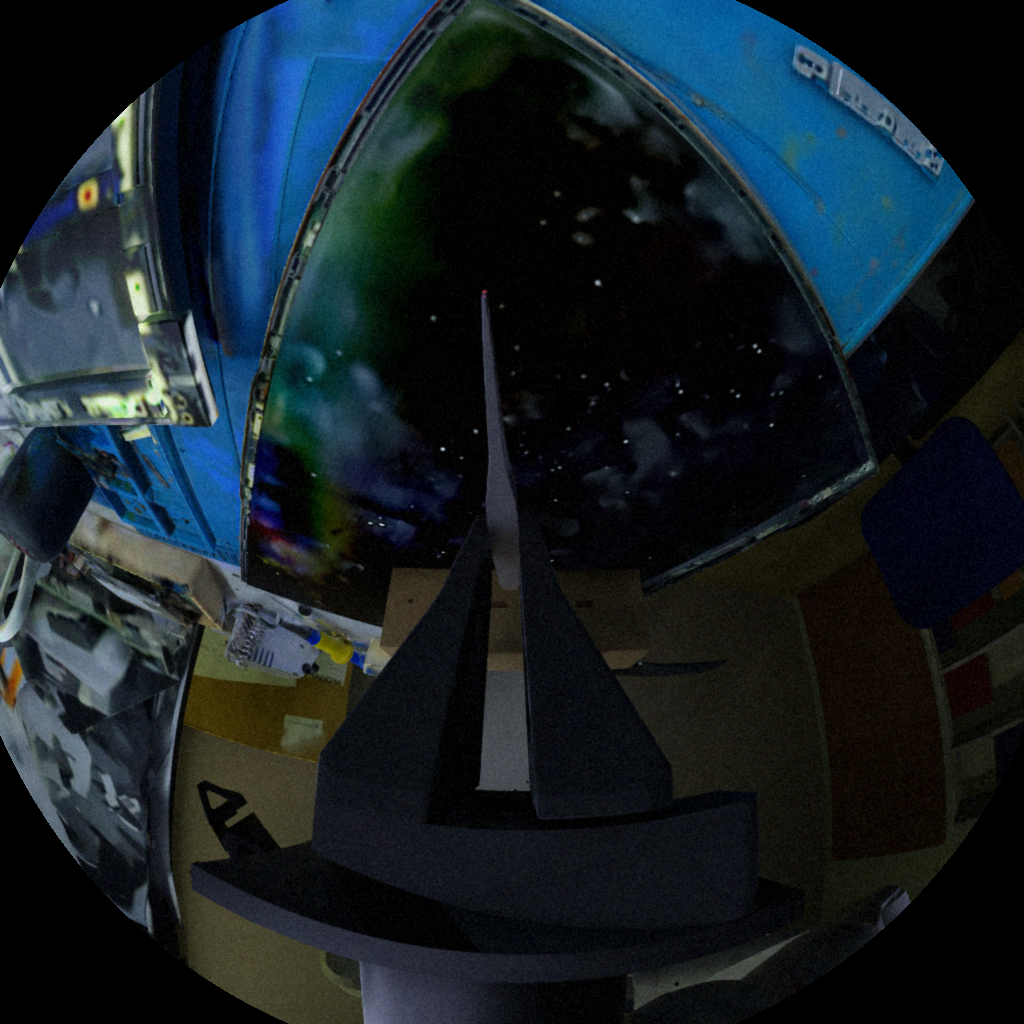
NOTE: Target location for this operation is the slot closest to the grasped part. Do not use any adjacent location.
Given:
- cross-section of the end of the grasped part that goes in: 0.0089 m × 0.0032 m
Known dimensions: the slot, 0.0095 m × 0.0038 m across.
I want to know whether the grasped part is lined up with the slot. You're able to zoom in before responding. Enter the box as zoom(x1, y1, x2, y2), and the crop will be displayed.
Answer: zoom(440, 550, 560, 670)
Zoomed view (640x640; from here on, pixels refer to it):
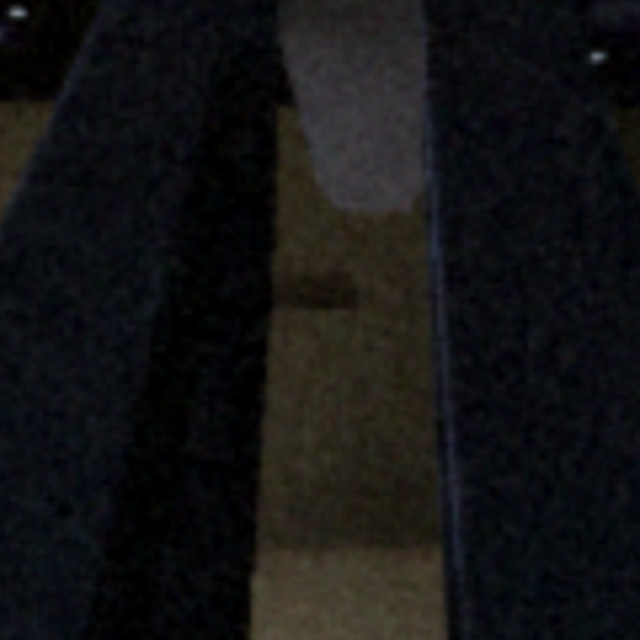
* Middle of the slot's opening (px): (301, 288)
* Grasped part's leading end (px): (373, 196)
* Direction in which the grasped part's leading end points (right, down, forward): [0.03, 0.49, 0.87]
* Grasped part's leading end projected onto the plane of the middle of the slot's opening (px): (379, 313)

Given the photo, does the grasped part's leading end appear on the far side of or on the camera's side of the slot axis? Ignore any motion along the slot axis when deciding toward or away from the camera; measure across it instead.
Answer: Camera's side

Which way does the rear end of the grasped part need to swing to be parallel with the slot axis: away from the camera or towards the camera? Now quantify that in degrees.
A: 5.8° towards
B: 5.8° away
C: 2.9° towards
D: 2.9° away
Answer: B

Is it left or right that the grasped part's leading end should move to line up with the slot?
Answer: Left

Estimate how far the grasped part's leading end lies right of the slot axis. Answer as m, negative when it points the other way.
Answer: 0.0065

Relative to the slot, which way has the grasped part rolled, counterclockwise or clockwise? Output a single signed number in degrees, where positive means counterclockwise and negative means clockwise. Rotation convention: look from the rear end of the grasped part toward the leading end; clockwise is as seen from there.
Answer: 0.4
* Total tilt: 5.9°
